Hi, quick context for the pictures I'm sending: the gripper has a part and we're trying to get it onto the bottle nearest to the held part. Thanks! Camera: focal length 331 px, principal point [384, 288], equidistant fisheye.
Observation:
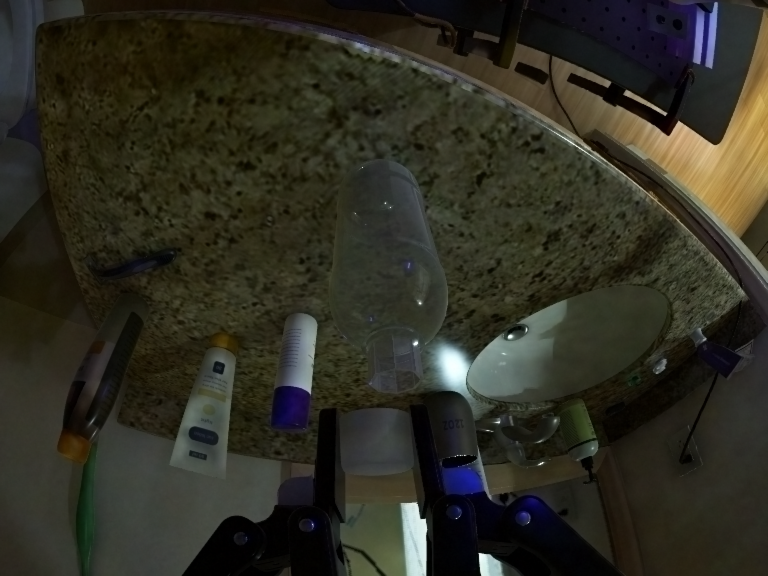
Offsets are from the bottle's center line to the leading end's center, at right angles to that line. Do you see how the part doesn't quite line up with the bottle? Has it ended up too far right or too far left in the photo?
It's ended up too far left.
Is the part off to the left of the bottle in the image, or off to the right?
It's off to the left.
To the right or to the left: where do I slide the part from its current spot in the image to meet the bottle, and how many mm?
To the right, 9.5 mm
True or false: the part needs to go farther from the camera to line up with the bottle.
True
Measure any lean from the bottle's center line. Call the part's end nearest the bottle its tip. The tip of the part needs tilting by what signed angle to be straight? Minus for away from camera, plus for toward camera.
-2°
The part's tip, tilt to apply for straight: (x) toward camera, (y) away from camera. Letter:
y
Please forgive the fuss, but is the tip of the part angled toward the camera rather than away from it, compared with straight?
Yes
